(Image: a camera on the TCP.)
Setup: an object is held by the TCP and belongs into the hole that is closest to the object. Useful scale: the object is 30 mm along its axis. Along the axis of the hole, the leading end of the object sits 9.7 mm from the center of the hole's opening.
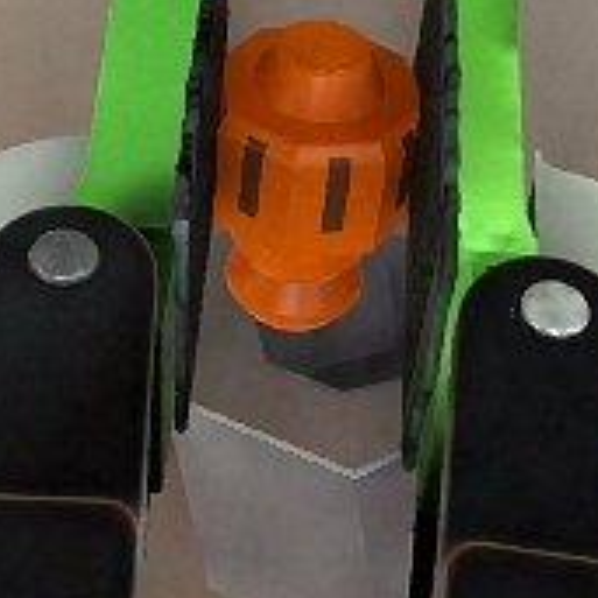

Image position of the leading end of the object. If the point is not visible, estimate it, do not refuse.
[291, 296]

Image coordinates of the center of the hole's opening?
[363, 306]

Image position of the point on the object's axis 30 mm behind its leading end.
[324, 45]

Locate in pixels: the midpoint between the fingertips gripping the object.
[325, 15]

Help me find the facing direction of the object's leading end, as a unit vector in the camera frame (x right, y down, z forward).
[-0.10, 0.80, 0.59]

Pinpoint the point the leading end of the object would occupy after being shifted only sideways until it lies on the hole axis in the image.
[353, 235]

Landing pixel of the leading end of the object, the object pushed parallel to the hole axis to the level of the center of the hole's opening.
[303, 367]

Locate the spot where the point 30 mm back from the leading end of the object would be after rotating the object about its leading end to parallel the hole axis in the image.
[247, 41]

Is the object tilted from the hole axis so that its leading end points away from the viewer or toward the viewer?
away

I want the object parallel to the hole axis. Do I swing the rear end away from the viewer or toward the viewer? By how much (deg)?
away, 2 deg

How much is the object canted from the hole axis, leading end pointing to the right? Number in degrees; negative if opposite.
-12

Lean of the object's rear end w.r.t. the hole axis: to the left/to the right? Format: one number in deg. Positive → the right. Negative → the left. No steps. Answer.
12

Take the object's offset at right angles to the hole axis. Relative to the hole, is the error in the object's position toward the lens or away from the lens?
Toward the lens

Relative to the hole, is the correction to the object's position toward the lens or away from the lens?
Away from the lens
